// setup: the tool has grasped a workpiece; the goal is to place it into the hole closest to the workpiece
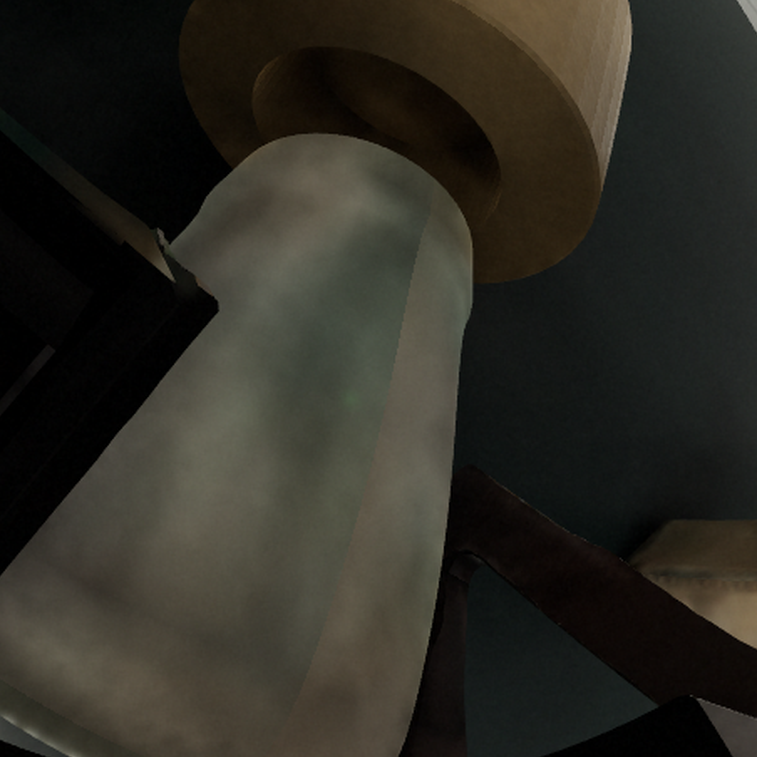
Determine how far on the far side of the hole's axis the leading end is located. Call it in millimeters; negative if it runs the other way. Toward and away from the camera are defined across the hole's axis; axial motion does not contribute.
-0.5
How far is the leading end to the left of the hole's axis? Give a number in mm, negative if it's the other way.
-3.6
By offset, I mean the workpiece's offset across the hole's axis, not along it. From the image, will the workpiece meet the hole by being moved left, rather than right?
Yes
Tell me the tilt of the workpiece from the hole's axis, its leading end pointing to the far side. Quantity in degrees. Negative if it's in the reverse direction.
15
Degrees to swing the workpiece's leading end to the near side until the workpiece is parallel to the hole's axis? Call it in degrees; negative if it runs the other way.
15
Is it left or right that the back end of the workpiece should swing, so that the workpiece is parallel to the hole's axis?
Left
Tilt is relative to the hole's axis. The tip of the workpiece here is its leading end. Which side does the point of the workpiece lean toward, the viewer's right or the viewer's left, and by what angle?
The viewer's left, 4°
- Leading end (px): (345, 238)
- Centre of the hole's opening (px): (370, 153)
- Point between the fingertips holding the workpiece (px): (294, 400)
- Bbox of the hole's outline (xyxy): [252, 46, 501, 237]
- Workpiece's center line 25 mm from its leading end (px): (296, 347)
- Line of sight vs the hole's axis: 55 degrees
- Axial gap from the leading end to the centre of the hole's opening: 19.1 mm
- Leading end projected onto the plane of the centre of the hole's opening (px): (387, 160)
